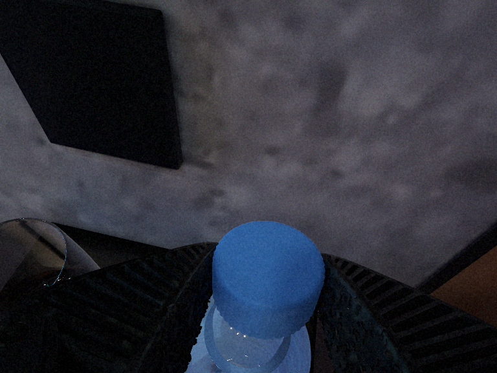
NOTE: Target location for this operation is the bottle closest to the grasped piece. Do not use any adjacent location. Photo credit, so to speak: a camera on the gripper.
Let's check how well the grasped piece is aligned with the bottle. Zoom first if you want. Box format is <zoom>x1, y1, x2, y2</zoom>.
<zoom>170, 173, 370, 373</zoom>
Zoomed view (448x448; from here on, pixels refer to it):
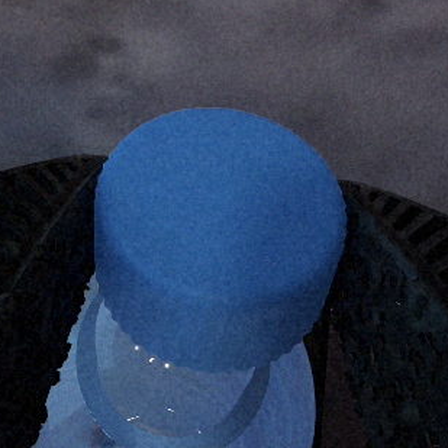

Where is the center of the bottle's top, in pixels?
x=177, y=331

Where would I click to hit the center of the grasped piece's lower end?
x=210, y=259

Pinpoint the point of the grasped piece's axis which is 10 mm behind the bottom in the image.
x=218, y=210

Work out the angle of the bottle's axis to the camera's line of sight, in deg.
16

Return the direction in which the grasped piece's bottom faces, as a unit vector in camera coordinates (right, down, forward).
[-0.07, 0.79, 0.61]

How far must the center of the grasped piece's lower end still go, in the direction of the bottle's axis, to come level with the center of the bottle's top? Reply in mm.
22.6 mm

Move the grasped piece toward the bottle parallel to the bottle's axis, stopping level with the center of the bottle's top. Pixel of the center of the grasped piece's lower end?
x=196, y=314

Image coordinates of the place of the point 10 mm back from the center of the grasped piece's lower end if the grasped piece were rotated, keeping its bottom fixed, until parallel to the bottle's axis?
x=218, y=228

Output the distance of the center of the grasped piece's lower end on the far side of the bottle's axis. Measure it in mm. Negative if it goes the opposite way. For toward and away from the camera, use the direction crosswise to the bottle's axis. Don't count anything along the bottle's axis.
3.2

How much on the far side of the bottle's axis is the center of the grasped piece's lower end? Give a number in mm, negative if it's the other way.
3.2

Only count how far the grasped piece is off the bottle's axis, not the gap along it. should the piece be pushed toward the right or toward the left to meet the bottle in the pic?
toward the left

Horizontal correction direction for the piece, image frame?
left

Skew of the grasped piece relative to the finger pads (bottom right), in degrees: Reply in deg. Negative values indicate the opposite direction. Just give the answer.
0

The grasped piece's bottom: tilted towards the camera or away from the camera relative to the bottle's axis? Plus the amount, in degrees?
14° towards

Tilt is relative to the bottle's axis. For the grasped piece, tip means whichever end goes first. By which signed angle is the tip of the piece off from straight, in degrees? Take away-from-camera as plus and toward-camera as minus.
-14°
